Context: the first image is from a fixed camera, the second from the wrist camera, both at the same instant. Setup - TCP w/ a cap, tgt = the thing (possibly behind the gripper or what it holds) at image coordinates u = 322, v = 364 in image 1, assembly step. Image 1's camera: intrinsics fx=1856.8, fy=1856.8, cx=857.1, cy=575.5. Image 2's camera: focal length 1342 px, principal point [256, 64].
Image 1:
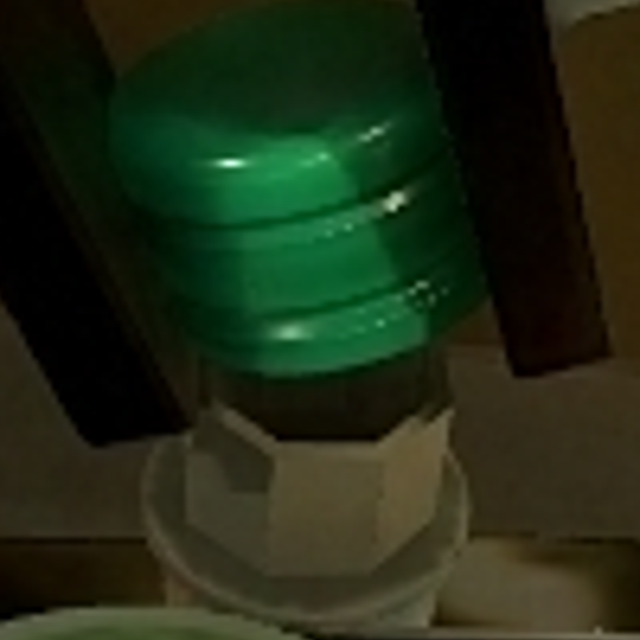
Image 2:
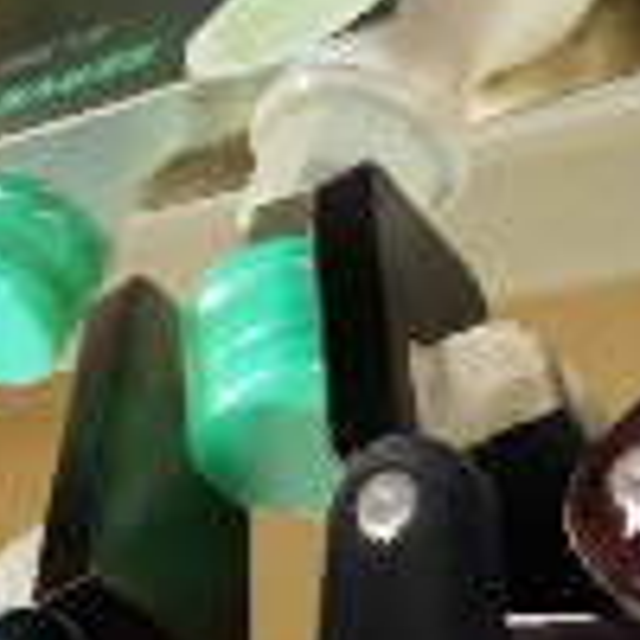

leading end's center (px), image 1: [348, 279]
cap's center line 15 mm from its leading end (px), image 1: [288, 93]
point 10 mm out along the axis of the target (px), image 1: [330, 266]
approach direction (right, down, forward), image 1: [-0.27, 0.62, 0.74]
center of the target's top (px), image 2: [318, 251]
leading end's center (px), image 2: [299, 313]
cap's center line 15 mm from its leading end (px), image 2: [313, 432]
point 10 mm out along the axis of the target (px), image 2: [291, 320]
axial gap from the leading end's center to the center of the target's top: 6.9 mm
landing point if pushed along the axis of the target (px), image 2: [317, 266]
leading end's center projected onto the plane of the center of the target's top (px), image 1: [341, 345]
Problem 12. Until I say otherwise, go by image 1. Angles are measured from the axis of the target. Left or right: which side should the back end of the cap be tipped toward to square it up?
Right
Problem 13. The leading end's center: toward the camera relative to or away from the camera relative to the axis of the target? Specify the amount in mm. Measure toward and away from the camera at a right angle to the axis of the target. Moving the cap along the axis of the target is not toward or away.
away, 2.2 mm
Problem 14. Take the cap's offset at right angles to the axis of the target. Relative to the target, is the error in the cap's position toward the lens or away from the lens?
Away from the lens
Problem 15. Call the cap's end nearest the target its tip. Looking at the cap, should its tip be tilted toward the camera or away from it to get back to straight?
away
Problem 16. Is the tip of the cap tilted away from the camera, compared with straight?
No
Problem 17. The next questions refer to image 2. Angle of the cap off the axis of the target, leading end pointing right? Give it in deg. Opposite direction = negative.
-22
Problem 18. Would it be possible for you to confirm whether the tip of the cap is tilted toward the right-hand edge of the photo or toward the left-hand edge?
It is tilted toward the left-hand edge.
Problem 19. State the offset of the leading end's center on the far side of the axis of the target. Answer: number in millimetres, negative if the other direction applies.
2.5
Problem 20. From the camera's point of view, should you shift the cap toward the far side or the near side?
The near side
